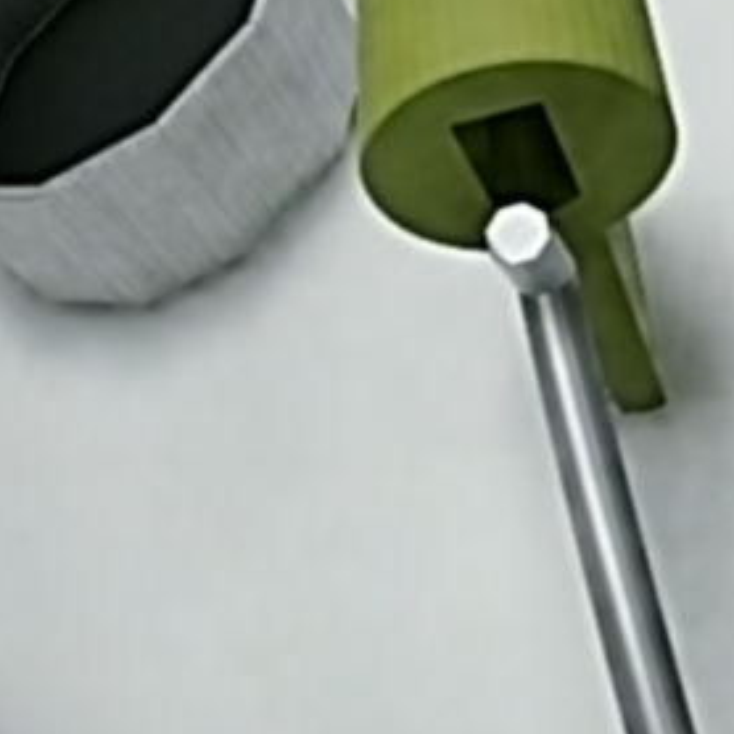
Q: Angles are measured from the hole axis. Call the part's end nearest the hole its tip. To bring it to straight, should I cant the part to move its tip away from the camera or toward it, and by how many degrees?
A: Tip away from the camera, 9°

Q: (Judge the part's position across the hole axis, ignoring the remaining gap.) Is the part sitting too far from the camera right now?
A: Yes

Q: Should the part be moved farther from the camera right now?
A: No

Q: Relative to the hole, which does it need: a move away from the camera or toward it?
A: toward

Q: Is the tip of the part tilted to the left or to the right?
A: The tip is tilted to the left.

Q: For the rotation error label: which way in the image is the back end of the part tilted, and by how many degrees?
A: Right, 4°
